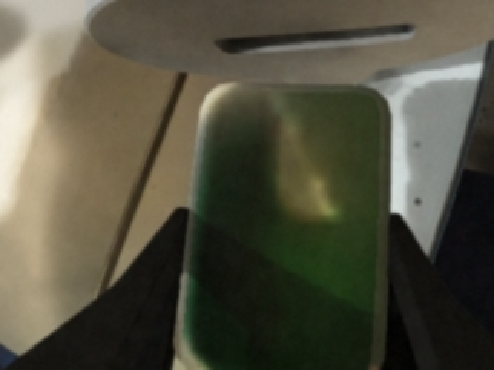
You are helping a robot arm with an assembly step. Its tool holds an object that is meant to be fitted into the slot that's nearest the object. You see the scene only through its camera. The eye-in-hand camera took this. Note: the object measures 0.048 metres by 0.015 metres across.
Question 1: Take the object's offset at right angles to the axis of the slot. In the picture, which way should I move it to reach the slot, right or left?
right

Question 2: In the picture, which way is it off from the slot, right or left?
left

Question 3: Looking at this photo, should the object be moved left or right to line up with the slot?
It should be moved right.

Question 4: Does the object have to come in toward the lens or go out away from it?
in

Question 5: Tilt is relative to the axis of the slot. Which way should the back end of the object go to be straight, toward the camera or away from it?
Away from the camera, by 9.4°.

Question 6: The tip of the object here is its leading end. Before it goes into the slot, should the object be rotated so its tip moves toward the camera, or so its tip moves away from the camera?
It should be rotated so its tip moves toward the camera.

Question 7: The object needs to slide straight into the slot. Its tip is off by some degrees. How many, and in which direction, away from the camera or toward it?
9.4 degrees, away from the camera.

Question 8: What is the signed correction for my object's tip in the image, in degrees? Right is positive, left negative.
-6.0°

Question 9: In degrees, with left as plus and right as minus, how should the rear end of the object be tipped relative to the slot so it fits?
-6.0°

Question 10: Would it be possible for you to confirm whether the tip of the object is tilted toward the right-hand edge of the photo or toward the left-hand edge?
It is tilted toward the right-hand edge.
